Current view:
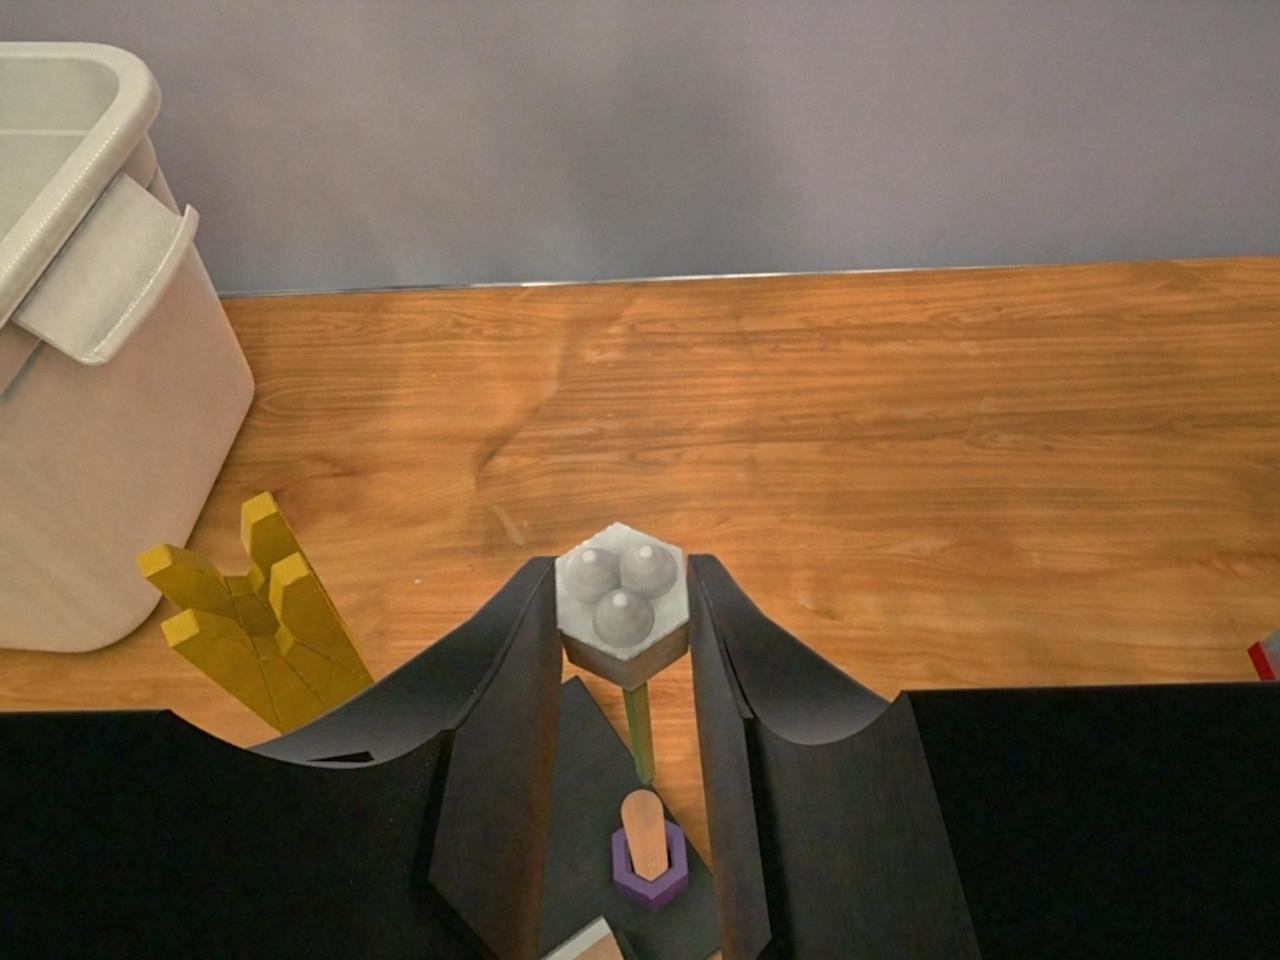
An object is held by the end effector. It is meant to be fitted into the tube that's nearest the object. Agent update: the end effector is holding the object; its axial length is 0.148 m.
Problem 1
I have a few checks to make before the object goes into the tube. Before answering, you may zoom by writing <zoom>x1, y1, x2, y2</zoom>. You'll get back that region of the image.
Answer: <zoom>600, 710, 760, 870</zoom>
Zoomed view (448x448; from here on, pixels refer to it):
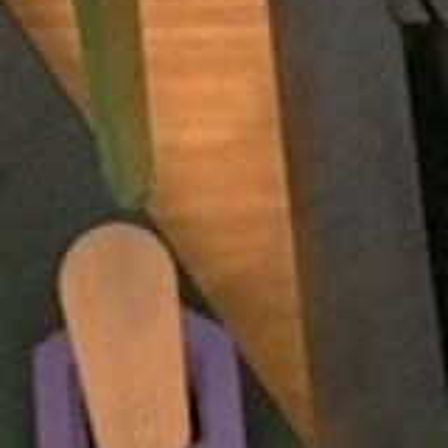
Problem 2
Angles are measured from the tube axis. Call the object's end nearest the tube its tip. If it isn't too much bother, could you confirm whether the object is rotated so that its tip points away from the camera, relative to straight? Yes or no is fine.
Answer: Yes
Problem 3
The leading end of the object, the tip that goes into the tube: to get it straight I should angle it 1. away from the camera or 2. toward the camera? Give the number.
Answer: 2
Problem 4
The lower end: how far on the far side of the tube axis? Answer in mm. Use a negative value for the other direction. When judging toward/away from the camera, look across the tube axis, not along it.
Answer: 2.2
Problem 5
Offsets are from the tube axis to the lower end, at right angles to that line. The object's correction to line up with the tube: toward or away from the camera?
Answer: Toward
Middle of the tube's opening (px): (117, 282)
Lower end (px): (131, 188)
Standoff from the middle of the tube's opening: 24.0 mm
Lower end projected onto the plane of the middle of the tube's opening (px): (140, 257)
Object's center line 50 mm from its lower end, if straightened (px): (106, 4)
